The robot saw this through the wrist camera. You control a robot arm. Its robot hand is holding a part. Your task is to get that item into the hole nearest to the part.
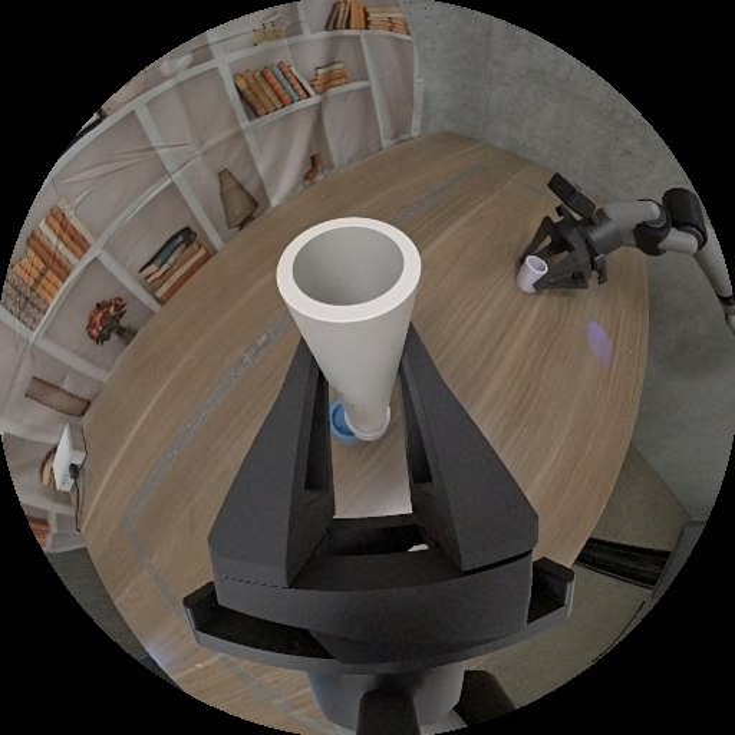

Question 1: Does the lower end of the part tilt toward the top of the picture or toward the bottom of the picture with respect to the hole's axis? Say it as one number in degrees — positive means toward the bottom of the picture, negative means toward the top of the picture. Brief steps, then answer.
Lower end at (368, 422)
50 mm back along its center line: (367, 411)
If it were straight, that would be at (361, 408)
The difference has a component of 2.9 px toward the bottom of the picture
At about 1.42 px/mm, that's 2.9 / 1.42 = 2.0 mm
Its rear end leans asin(2.0 / 50) = 2° that way, so its lower end points toward the top of the picture
So: -2
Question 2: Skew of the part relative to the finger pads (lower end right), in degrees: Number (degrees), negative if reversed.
0
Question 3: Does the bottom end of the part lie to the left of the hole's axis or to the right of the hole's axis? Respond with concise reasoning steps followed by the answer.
Lower end at (368, 422), hole at (350, 417)
Gap along the axis ≈ 3.5 mm
Pushed straight in, it lands at (368, 422)
Its miss has a component of 18.7 px right
Scale that way ≈ 1.11 px/mm
Offset = 18.7 / 1.11 = 16.8 mm
So: right
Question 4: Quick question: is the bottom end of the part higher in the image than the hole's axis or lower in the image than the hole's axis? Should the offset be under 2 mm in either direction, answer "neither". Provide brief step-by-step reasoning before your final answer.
Lower end at (368, 422), hole at (350, 417)
Gap along the axis ≈ 3.5 mm
Pushed straight in, it lands at (368, 422)
Its miss has a component of 5.8 px toward the bottom of the picture
Scale that way ≈ 1.1 px/mm
Offset = 5.8 / 1.1 = 5.3 mm
So: lower
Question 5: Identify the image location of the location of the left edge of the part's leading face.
(349, 422)
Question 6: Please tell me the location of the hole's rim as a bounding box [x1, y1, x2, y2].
[331, 399, 369, 435]
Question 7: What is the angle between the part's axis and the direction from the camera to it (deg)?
8
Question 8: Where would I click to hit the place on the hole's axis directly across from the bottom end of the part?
(349, 416)
